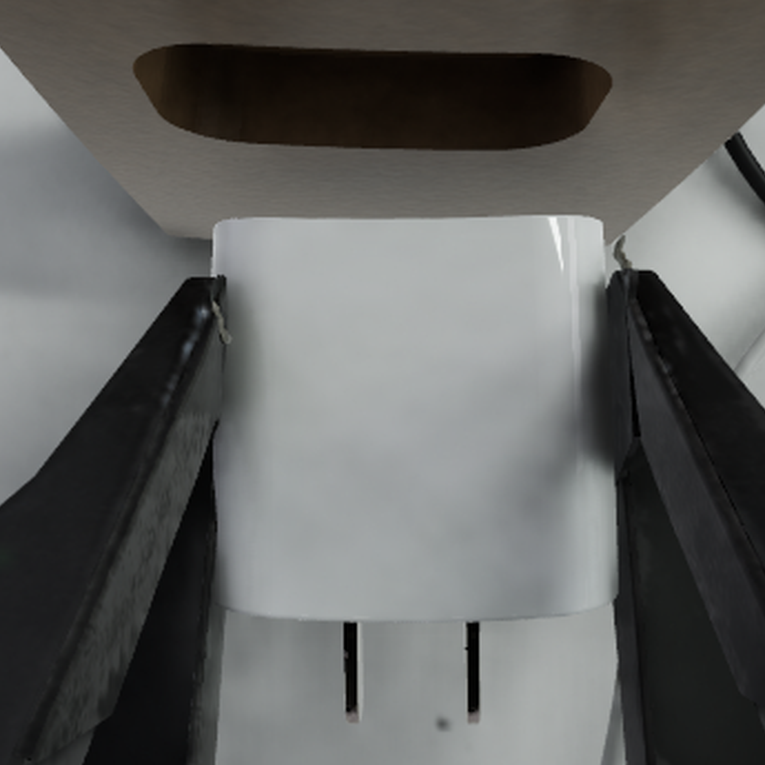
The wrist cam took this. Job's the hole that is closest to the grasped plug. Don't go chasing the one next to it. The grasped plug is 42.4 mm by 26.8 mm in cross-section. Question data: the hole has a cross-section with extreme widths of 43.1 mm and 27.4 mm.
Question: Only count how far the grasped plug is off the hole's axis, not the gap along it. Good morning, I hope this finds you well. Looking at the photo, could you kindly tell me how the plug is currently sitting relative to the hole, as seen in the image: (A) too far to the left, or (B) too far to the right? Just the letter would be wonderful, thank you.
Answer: B
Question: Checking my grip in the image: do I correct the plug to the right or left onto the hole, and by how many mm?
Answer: Left, 4.0 mm
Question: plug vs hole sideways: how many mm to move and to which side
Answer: 4.0 mm, left
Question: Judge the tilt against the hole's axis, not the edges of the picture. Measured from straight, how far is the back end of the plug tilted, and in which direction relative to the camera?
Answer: 3°, away from the camera
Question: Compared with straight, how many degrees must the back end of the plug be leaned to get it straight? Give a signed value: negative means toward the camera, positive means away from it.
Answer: -3°
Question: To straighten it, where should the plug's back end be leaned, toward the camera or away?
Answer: It should be leaned toward the camera.
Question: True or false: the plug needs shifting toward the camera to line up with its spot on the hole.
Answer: True
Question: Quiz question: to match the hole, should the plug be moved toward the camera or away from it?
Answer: Toward it
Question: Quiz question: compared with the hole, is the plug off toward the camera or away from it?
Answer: Away from it
